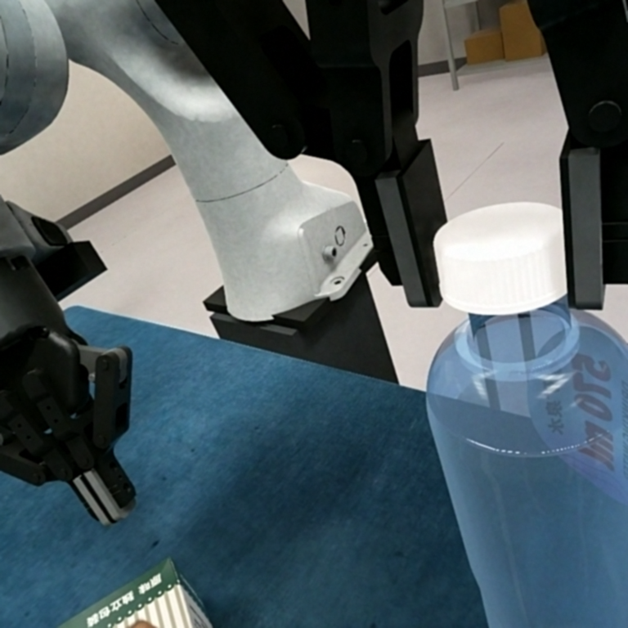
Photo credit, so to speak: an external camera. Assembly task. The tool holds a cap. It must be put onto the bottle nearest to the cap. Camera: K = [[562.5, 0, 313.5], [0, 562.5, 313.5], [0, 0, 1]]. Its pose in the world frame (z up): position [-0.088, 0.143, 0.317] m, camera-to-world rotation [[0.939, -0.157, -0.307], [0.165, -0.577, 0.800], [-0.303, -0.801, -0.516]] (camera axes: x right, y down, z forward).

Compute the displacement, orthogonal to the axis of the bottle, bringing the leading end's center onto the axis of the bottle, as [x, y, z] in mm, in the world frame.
[0.2, 2.0, 0.0]
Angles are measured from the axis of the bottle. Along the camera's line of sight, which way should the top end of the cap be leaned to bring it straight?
Toward the camera
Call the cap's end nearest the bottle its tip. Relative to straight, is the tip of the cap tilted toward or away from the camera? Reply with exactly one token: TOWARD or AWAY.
TOWARD
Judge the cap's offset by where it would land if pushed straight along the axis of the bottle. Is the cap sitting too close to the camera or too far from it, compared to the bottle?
Too close
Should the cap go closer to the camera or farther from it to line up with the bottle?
Farther
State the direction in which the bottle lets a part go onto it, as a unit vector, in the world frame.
[0.00, 0.00, -1.00]
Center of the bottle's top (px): [514, 331]
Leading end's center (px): [505, 281]
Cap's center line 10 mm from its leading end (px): [501, 245]
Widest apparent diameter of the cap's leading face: 136 px
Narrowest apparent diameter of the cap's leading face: 60 px
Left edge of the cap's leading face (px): [440, 290]
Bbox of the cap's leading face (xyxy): [440, 252, 576, 315]
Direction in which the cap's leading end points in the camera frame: [0.27, 0.85, 0.45]
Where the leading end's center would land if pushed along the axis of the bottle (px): [514, 336]
